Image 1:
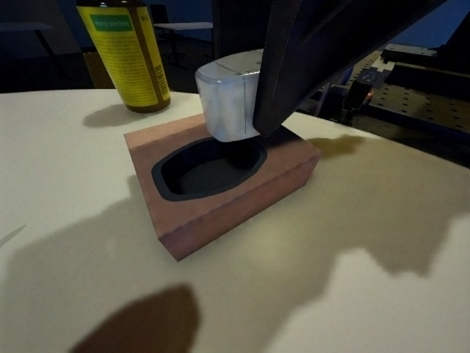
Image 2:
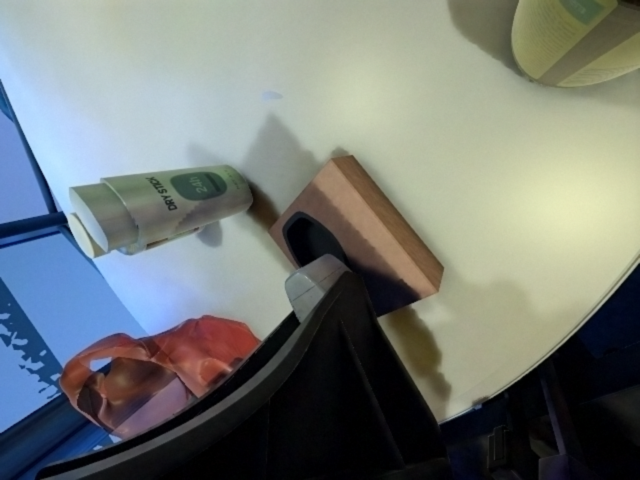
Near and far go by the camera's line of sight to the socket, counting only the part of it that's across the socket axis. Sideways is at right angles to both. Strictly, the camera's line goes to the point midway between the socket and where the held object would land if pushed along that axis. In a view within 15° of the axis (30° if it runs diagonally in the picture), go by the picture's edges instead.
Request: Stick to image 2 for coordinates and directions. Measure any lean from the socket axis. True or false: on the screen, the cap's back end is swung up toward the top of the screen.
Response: True
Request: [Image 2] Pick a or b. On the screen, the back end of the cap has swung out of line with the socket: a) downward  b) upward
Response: b
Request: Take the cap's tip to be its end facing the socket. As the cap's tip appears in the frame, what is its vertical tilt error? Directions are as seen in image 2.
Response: Tip tilted down
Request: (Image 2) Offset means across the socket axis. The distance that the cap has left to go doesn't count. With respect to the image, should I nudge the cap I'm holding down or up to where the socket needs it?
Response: up
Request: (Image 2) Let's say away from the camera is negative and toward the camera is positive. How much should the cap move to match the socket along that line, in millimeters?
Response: -5.5 mm
